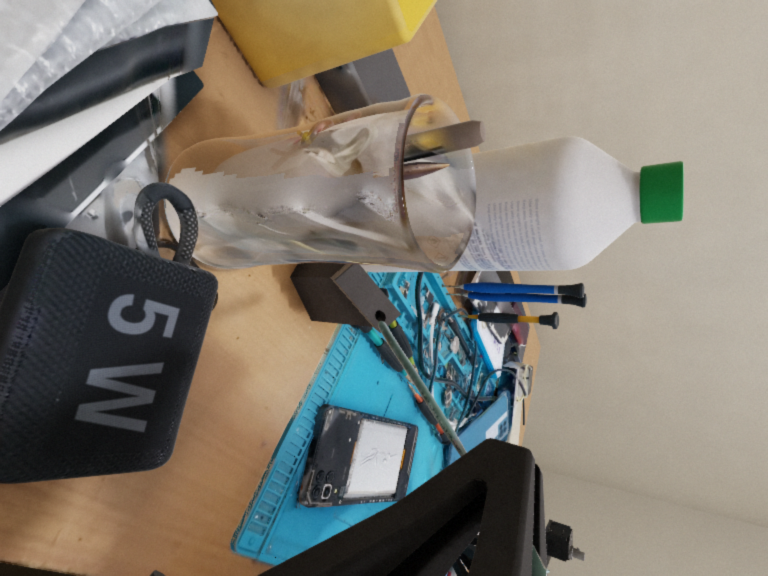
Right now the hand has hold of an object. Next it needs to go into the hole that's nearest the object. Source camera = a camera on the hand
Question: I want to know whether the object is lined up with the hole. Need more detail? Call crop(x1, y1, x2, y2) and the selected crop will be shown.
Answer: crop(330, 280, 430, 380)
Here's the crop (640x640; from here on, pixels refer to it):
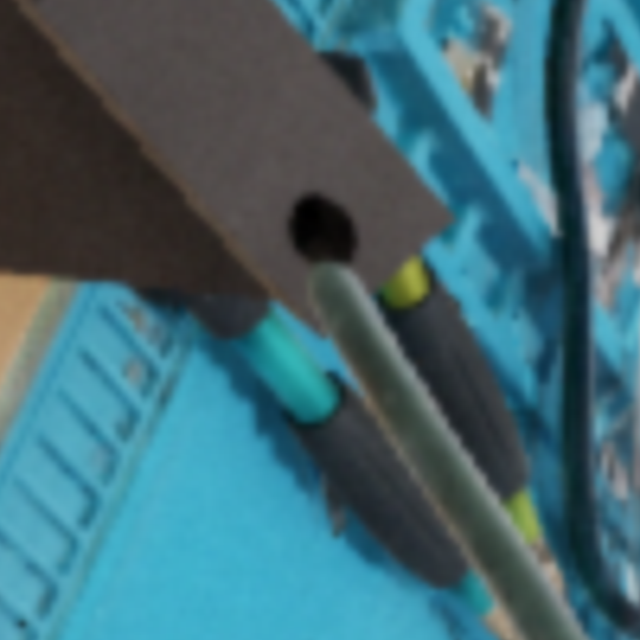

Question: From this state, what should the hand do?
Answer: Swing the object's rear end 14° up in the image, pivoting on its leading end. Move the object 6.2 mm right. Then push it straight in.

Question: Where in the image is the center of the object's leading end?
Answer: [328, 282]

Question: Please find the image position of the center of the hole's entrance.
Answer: [323, 233]

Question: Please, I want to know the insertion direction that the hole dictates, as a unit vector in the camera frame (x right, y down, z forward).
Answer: [-0.23, -0.08, 0.97]

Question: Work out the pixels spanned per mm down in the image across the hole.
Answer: 10.3

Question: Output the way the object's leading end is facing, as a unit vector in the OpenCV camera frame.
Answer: [-0.25, -0.32, 0.91]

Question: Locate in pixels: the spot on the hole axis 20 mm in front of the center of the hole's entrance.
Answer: [373, 265]

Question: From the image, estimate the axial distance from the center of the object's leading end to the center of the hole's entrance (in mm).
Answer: 29.0

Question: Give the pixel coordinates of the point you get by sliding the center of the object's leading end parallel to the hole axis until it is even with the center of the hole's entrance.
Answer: [259, 233]

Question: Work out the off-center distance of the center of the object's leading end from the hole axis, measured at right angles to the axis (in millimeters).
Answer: 6.2
